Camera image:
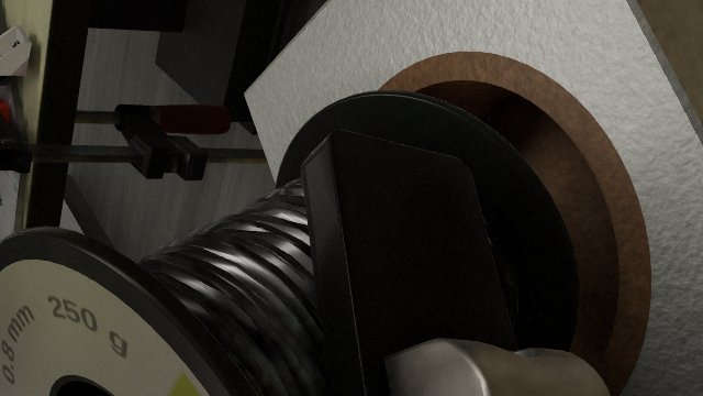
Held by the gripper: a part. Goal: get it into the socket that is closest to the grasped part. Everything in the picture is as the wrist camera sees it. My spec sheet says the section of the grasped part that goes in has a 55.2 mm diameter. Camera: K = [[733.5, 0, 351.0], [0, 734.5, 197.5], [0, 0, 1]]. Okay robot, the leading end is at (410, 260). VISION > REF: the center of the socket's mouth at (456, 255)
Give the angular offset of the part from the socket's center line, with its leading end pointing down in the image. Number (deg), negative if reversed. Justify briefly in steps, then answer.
Leading end at (410, 260)
30 mm back along its center line: (283, 355)
If it were straight, that would be at (251, 295)
The difference has a component of 65.5 px down in the image
At about 7.82 px/mm, that's 65.5 / 7.82 = 8.4 mm
Its tail end leans asin(8.4 / 30) = 16° that way, so its leading end points up in the image
=> -16
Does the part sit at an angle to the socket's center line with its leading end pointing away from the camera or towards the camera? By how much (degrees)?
Away, 5°
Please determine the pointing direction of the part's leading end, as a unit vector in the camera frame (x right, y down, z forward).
[0.60, -0.34, 0.72]
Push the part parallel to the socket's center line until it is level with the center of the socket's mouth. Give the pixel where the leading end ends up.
(454, 251)
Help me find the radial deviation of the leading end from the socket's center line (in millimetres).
0.8 mm
